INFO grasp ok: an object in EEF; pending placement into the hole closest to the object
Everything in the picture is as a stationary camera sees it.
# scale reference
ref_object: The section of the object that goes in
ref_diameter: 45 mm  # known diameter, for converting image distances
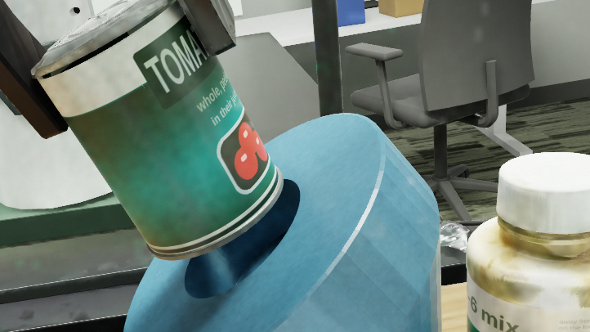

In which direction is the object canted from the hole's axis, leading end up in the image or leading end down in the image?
down
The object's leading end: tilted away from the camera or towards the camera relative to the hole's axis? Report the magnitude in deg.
away, 4°
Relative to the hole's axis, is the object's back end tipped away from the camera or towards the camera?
towards
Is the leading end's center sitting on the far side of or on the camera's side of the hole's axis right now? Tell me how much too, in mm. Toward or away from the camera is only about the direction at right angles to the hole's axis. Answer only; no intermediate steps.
far side, 0.8 mm
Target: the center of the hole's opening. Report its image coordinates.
(239, 236)
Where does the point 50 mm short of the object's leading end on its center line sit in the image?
(126, 63)
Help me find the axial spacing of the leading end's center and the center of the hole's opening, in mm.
11.2 mm
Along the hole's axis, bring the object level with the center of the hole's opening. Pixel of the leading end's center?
(239, 235)
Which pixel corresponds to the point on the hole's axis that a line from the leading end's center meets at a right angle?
(214, 212)
